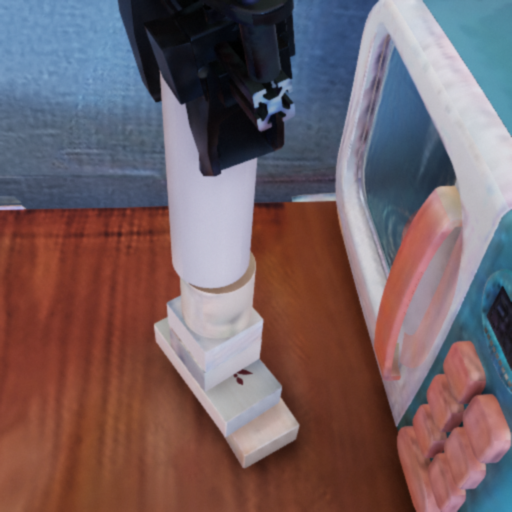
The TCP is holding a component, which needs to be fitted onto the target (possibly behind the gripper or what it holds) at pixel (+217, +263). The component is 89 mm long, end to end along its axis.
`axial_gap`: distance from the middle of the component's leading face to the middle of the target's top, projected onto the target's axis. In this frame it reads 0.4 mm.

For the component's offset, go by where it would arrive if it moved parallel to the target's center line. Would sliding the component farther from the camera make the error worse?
Yes

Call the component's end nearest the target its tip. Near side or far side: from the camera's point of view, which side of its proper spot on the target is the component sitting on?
Far side

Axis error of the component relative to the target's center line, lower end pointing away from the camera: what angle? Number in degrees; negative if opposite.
-1.1
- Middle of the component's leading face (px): (210, 258)
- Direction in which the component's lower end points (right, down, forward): [-0.06, 0.67, 0.74]
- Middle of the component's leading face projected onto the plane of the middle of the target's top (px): (210, 259)
